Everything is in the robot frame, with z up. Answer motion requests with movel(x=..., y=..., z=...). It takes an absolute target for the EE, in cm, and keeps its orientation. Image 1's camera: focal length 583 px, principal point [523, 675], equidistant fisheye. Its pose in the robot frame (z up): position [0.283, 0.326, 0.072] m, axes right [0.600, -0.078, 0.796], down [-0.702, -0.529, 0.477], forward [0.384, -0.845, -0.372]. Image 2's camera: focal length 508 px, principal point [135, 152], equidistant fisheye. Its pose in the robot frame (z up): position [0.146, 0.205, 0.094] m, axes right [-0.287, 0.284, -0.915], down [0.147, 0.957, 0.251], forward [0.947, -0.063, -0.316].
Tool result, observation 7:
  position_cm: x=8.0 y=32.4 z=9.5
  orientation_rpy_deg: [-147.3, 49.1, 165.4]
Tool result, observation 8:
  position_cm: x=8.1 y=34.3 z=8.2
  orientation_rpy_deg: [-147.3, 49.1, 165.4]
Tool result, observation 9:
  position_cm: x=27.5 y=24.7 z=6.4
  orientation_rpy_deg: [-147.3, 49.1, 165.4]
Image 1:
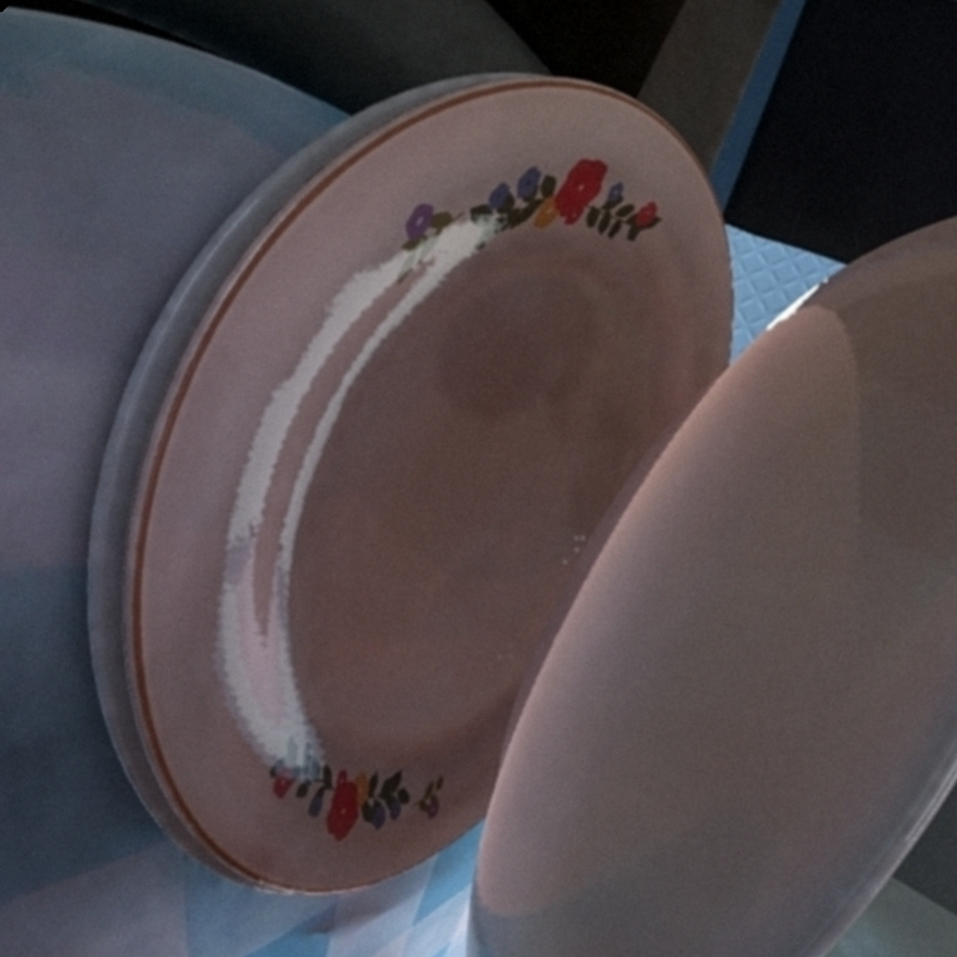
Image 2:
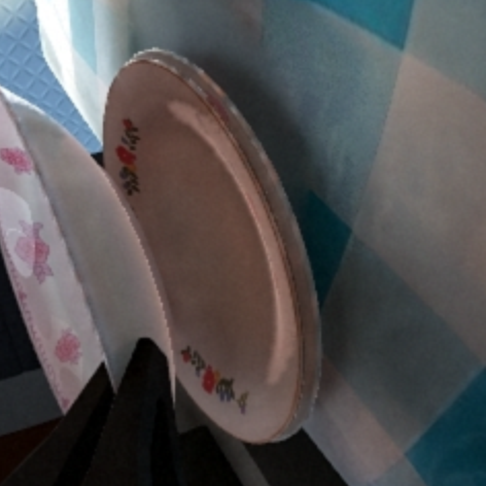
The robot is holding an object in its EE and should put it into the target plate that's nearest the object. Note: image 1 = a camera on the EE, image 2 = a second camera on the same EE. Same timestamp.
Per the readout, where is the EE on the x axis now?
27.5 cm
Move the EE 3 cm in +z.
movel(x=27.5, y=24.7, z=9.4)
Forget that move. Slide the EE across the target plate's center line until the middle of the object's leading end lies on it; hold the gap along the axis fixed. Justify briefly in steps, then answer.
Now at x=27.5 y=24.7 z=6.4
Move by x=-0.2 y=0.1 z=0.0
x: 27.5 - 0.2 = 27.3
y: 24.7 + 0.1 = 24.8
z: 6.4 + 0.0 = 6.4
=> movel(x=27.3, y=24.8, z=6.4)
